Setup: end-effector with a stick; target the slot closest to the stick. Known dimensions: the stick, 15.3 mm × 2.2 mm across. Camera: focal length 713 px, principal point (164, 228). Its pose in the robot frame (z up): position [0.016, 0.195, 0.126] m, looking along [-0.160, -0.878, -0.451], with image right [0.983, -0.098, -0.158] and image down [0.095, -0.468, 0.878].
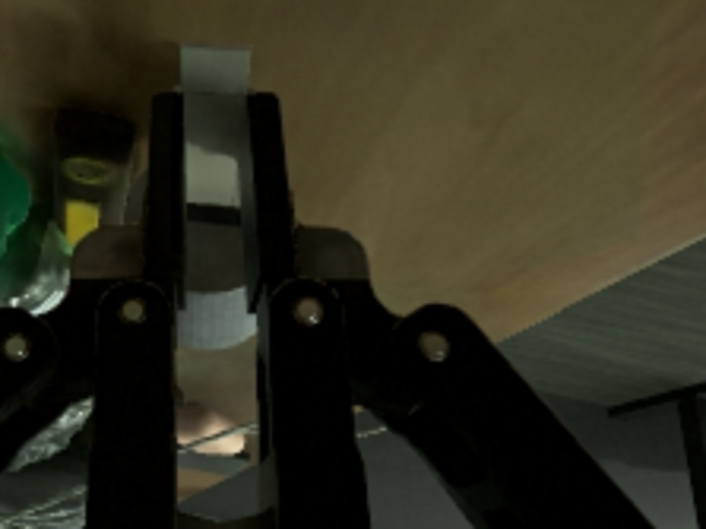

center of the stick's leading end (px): (208, 200)
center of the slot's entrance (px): (208, 215)
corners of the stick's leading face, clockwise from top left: (176, 195), (240, 198), (239, 206), (176, 203)
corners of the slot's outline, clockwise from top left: (174, 204), (245, 211), (243, 226), (172, 218)
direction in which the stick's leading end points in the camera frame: [0.03, 0.44, 0.90]
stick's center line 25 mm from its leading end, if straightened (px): (209, 141)
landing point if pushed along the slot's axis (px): (207, 208)

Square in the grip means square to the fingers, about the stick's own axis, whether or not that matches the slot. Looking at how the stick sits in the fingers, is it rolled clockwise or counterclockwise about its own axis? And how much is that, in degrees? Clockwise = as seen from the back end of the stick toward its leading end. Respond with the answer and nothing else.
clockwise, 4.2 degrees

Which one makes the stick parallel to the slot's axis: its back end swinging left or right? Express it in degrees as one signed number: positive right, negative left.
-0.9

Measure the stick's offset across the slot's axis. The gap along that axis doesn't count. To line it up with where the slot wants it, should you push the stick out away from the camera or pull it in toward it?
Pull in

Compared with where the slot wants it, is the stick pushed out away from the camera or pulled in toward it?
Pushed out

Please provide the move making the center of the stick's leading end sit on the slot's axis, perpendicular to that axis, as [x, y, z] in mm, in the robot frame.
[0.4, 0.0, 1.9]

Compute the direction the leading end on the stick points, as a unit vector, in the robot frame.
[-0.07, -1.00, -0.03]

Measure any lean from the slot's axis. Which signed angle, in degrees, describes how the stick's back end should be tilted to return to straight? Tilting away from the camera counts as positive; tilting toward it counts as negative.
+1.6°

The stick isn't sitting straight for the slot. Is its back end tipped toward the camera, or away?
Toward
